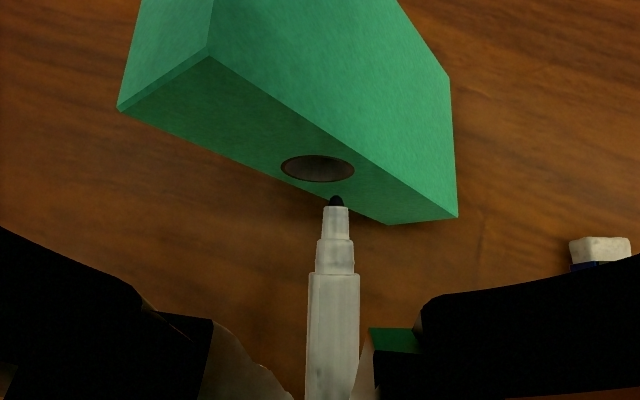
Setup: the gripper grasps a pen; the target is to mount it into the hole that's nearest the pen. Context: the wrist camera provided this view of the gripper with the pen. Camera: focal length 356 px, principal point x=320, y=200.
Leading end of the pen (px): x=336, y=195
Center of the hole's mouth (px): x=317, y=170
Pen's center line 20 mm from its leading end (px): x=333, y=300
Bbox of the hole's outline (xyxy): [284, 157, 350, 181]
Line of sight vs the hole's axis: 69°
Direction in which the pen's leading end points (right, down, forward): [0.03, -0.99, 0.15]
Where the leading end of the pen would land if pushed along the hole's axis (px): x=336, y=176
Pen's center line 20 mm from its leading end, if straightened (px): x=332, y=301
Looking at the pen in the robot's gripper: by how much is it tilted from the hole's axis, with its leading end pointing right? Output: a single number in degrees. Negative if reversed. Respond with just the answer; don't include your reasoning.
-1
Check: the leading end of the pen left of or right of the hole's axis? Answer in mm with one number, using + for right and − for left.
4
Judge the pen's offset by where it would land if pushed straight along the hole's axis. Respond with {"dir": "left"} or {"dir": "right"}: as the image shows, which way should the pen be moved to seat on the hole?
{"dir": "left"}
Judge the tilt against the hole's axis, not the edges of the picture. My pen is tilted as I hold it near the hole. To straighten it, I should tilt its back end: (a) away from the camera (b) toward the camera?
b
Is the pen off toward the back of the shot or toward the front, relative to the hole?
Toward the back
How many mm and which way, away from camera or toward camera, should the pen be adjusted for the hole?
3 mm toward the camera.
